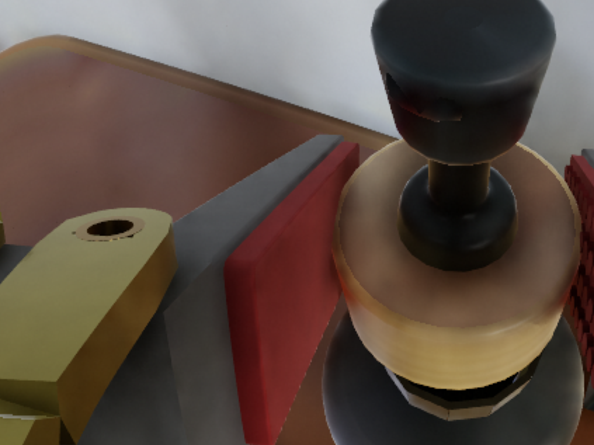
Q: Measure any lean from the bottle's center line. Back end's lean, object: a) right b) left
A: b
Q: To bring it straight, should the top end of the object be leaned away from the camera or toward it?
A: Lean it 10 degrees toward the camera.
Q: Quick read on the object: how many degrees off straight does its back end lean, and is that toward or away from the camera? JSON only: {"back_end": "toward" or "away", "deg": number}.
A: {"back_end": "away", "deg": 10}
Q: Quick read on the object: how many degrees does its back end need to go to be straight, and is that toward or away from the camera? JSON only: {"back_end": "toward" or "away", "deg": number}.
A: {"back_end": "toward", "deg": 10}
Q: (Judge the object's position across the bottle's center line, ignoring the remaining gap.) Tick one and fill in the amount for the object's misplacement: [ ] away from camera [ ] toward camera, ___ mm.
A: Away from camera, 4 mm
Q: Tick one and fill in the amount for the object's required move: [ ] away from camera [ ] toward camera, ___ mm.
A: Toward camera, 4 mm
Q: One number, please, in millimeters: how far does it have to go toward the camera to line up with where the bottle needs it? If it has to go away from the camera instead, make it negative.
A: +4 mm
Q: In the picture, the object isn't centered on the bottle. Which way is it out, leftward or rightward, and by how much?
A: Leftward, 2 mm
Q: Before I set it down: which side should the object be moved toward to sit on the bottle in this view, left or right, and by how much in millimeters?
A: Right, 2 millimeters
